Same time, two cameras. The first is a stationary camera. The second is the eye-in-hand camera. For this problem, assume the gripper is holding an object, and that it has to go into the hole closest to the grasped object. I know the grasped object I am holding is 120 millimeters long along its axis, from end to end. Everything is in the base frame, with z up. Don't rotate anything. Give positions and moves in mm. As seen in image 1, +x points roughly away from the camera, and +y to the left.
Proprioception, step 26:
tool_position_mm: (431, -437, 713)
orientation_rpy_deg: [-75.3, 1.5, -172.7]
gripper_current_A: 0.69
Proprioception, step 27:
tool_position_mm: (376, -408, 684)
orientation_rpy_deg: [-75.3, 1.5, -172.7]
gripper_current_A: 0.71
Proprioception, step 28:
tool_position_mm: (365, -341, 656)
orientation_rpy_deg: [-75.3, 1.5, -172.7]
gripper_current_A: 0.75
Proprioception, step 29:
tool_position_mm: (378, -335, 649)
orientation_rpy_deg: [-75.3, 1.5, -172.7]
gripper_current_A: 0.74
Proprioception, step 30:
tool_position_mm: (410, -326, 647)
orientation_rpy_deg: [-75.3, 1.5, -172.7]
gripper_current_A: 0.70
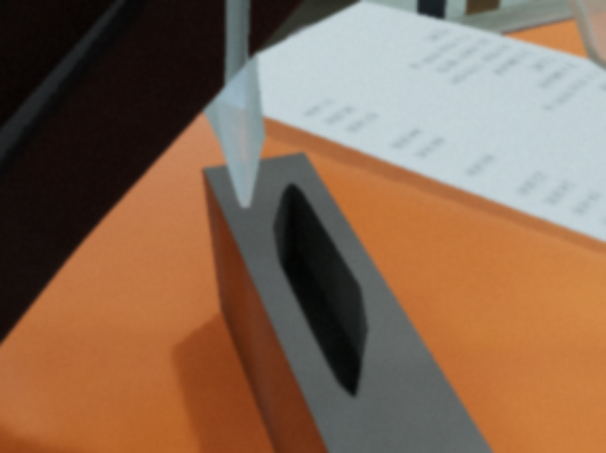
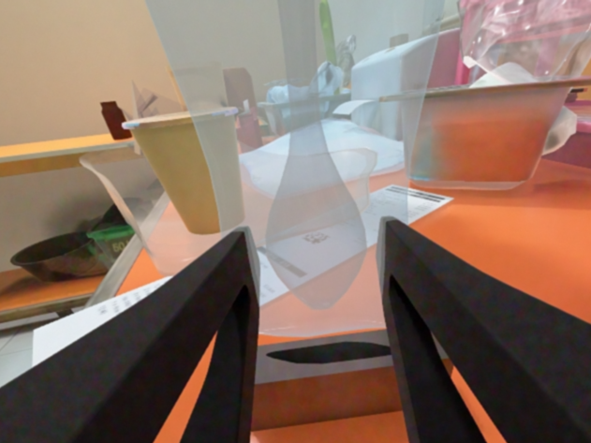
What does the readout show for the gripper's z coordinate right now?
647 mm
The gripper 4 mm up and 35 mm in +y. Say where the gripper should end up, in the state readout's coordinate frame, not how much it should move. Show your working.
Now at (410, -326, 647)
Move by (0, 35, 4)
x: 410 + 0 = 410
y: -326 + 35 = -291
z: 647 + 4 = 651
So: (410, -291, 651)
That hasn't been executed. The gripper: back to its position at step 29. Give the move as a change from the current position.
(-32, -9, 2)
